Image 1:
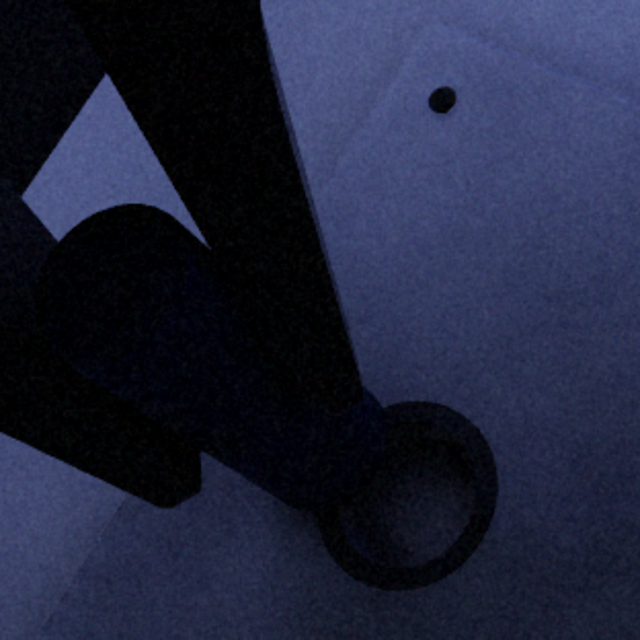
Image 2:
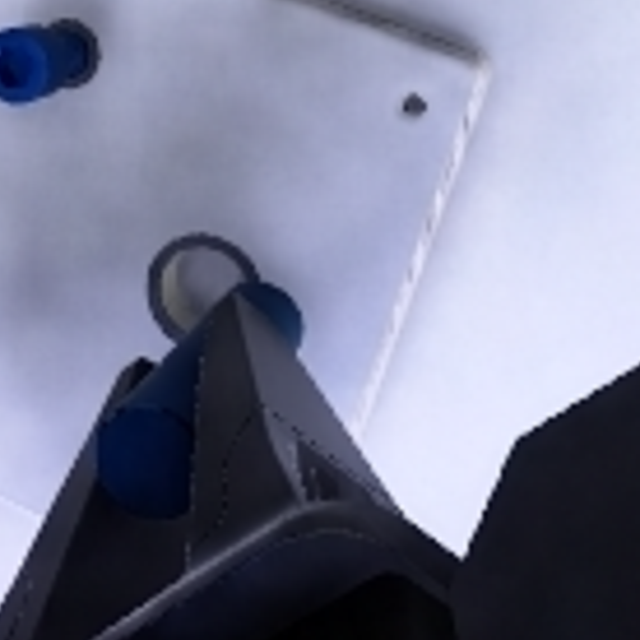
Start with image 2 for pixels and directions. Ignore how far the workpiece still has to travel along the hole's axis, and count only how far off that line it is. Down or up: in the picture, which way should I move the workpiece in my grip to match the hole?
up

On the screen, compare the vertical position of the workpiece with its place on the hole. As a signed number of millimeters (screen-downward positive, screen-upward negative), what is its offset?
+3.8 mm

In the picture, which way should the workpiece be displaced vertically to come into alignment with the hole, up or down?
Up

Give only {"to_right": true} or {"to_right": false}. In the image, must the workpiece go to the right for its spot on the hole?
{"to_right": false}

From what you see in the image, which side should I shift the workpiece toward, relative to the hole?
The left
